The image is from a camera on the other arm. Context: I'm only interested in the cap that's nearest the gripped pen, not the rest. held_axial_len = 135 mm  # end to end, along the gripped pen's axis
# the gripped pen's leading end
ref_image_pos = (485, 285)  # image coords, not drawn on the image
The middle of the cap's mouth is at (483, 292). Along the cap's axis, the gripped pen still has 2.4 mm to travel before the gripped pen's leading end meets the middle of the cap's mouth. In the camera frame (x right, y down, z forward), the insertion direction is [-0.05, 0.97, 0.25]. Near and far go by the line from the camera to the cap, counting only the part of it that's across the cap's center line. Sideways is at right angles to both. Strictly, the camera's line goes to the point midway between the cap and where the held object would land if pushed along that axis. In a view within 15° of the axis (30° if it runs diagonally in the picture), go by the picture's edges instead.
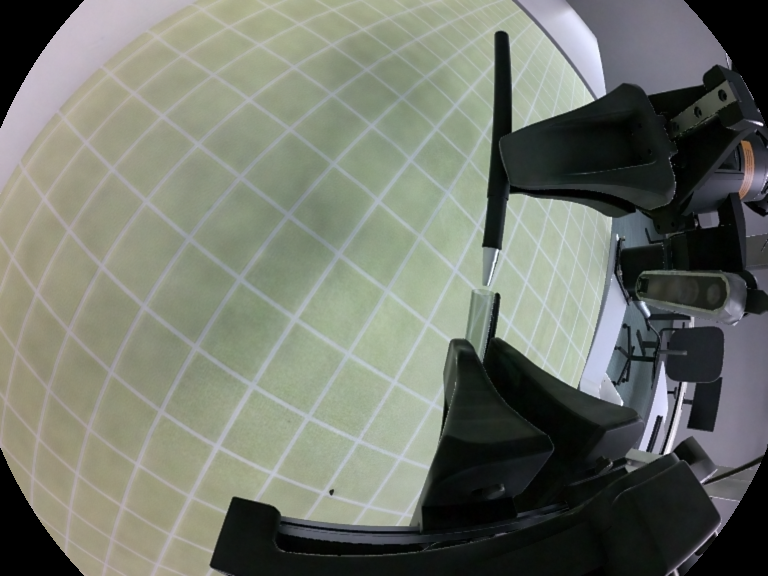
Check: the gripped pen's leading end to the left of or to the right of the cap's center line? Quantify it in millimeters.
right, 1 mm

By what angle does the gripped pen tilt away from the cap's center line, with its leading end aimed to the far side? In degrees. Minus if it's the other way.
-10.6

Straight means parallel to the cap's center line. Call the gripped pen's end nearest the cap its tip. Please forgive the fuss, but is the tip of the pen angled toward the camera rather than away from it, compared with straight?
Yes

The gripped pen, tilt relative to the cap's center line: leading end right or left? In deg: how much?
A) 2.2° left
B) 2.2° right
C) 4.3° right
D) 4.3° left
A

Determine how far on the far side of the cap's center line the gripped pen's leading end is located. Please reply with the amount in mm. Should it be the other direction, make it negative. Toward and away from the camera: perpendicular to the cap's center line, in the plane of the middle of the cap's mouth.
+1
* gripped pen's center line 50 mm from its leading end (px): (500, 169)
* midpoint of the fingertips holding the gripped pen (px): (502, 169)
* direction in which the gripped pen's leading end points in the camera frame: [-0.15, 0.98, 0.10]
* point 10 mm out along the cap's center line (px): (486, 267)
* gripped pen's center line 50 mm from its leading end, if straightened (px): (496, 162)
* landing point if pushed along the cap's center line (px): (485, 291)
